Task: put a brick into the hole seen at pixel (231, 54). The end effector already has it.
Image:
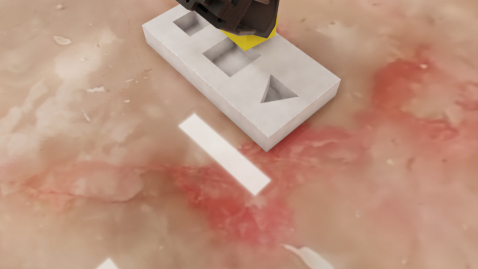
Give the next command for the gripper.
Tilt the brick's top 4° left and 4° to the near side, pivoting on its lower end. Turn it 3° counterclockwise, as seen from its top. Move the brick 12 mm left and 15 mm to the near side. Then push it straight in.
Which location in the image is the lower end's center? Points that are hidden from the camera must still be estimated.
[247, 32]
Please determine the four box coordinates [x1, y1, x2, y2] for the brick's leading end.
[218, 15, 275, 51]
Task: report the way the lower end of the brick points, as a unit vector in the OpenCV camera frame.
[-0.07, 0.59, 0.80]
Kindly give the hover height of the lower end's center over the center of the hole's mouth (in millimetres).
9 mm
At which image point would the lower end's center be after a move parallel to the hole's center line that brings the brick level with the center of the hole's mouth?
[246, 40]
